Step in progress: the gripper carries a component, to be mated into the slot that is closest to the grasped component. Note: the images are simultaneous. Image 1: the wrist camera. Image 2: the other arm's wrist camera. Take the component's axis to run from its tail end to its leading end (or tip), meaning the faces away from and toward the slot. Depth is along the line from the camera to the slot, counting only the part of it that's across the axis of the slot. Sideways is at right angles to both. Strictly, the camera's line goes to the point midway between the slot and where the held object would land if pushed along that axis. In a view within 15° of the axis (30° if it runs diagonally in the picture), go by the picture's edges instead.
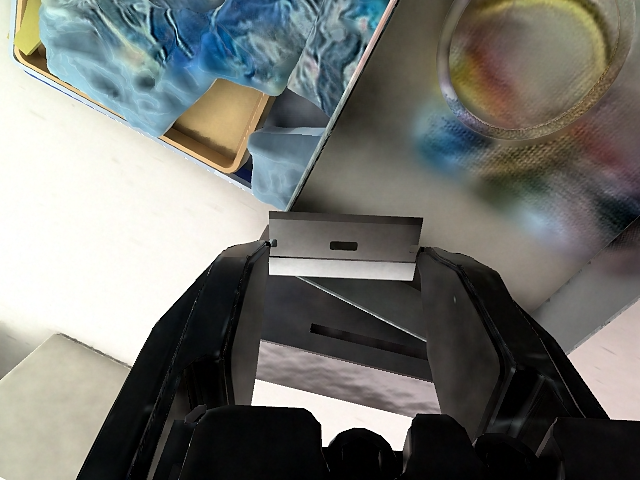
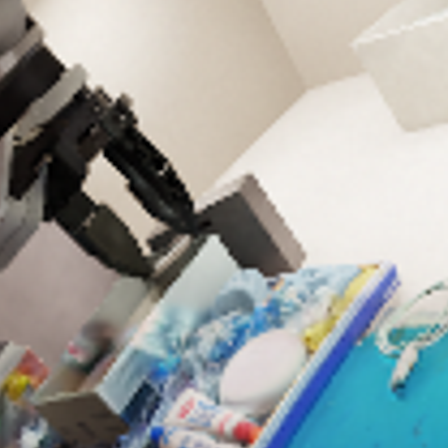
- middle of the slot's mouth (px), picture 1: (374, 342)
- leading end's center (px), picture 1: (340, 277)
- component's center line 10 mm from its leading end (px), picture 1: (343, 246)
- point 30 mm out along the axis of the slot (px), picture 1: (399, 269)
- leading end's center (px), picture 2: (177, 246)
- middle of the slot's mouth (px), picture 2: (187, 234)
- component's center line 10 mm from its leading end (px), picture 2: (171, 257)
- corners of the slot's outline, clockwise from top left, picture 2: (162, 244), (209, 218), (212, 224), (166, 249)
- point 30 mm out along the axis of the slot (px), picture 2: (164, 267)
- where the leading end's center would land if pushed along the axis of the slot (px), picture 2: (198, 215)
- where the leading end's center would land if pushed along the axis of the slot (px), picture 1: (323, 347)
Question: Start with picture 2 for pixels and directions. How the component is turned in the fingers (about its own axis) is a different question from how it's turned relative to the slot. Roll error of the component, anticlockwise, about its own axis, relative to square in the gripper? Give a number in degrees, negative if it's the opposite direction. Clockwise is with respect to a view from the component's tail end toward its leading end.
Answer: +1
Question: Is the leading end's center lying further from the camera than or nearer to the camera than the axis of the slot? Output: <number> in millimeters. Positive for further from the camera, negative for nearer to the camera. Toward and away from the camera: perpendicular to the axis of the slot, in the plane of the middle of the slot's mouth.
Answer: -17.2
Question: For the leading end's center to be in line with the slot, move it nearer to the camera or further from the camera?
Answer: further
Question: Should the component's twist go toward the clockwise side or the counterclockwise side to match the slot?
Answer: clockwise
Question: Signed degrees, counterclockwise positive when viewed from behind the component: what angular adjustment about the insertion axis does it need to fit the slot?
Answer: -8
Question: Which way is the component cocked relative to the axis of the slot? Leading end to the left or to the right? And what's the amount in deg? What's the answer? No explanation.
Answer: 3 deg left
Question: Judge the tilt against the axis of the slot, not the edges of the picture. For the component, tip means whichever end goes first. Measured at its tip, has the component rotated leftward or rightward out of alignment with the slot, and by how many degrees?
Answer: Leftward, 3°
